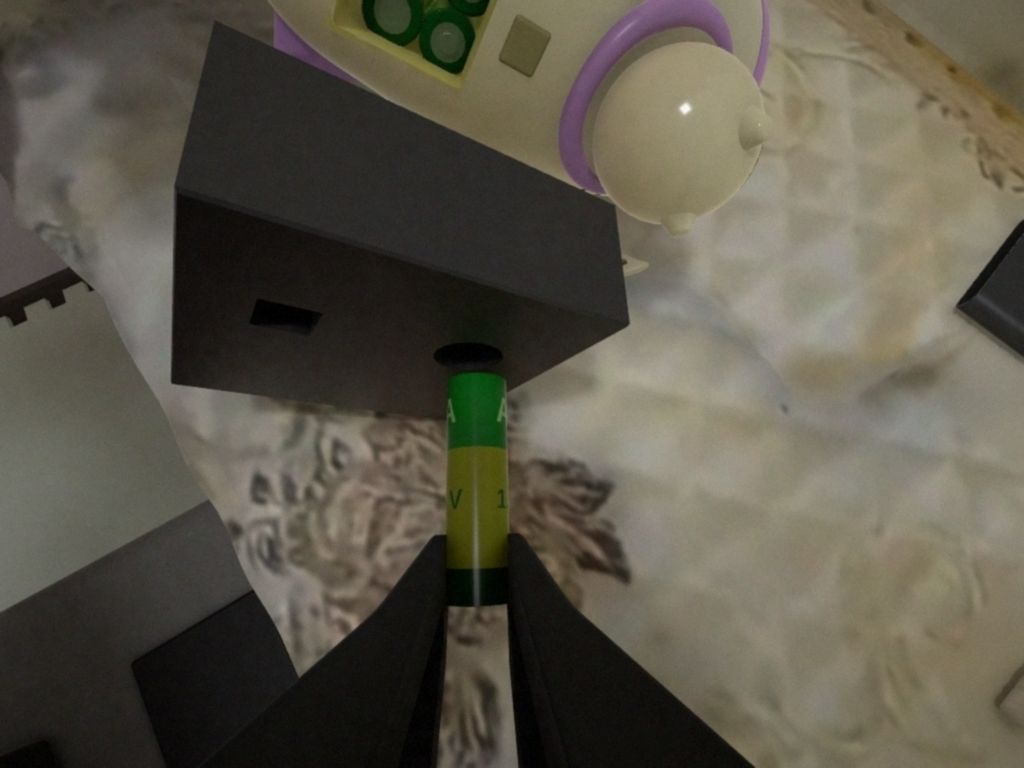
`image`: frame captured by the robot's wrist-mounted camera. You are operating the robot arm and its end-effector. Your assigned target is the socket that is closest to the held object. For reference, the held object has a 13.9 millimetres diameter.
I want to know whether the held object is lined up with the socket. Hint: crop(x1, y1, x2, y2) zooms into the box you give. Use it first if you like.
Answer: crop(320, 260, 690, 630)
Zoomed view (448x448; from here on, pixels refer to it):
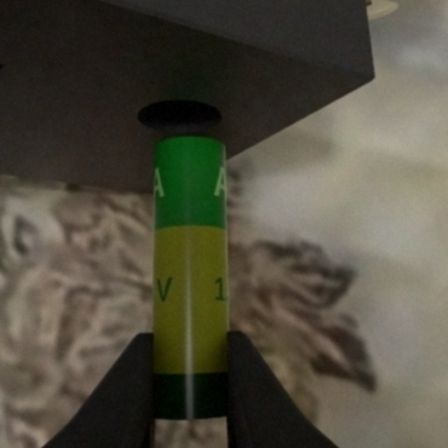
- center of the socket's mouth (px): (179, 117)
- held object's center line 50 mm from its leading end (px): (190, 413)
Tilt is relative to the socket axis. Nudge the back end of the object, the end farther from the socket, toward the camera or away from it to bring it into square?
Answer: Toward the camera
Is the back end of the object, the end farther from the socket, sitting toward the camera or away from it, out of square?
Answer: Away from it
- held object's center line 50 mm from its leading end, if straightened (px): (192, 414)
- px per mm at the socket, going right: 5.4
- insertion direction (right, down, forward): [-0.03, -0.94, 0.34]
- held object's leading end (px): (190, 141)
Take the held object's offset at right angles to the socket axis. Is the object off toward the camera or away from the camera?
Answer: away from the camera
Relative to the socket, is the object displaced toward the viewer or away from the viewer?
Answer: Away from the viewer
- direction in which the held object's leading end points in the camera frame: [-0.02, -0.95, 0.31]
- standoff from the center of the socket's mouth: 1.7 mm
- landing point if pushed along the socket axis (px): (190, 133)
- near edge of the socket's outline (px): (179, 99)
